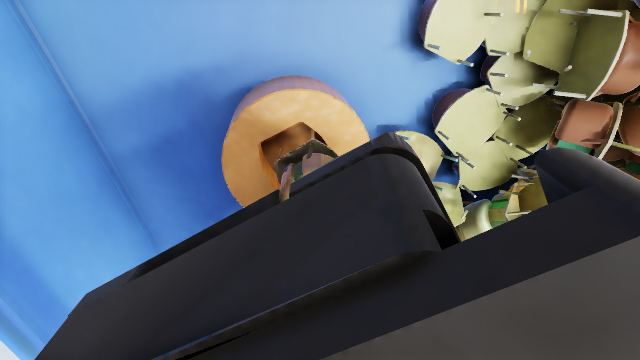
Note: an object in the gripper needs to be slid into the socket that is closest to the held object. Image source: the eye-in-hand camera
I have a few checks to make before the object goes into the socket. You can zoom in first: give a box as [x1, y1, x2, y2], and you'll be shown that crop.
[210, 80, 390, 260]
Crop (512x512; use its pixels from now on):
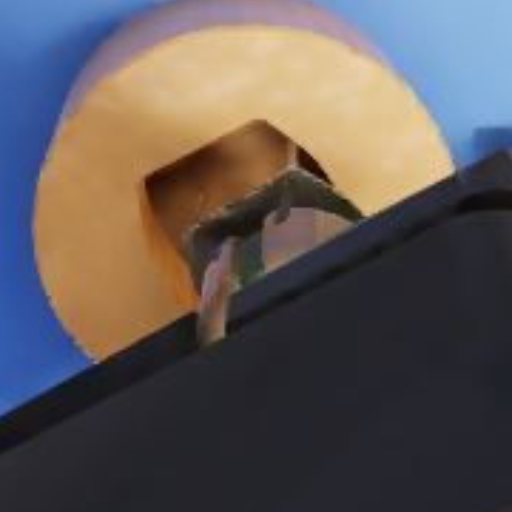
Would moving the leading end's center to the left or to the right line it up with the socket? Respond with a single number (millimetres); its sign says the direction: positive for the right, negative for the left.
-6.9
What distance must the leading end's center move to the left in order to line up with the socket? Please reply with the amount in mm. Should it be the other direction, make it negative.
6.9
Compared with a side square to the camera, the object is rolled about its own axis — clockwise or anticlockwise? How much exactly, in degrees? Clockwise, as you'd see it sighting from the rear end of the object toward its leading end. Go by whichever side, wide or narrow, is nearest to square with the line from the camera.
32 deg anticlockwise
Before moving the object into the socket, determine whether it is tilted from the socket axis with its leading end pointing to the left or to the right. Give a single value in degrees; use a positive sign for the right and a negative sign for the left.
6
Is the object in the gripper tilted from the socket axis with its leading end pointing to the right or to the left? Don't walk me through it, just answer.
right
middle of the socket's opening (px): [252, 241]
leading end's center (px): [298, 242]
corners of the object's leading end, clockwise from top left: [197, 196], [293, 138], [393, 285], [302, 335]
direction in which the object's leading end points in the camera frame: [-0.02, -0.50, 0.87]
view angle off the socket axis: 25 deg
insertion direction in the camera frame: [-0.12, -0.45, 0.88]
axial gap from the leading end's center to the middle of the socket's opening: 1.4 mm
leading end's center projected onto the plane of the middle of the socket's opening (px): [297, 238]
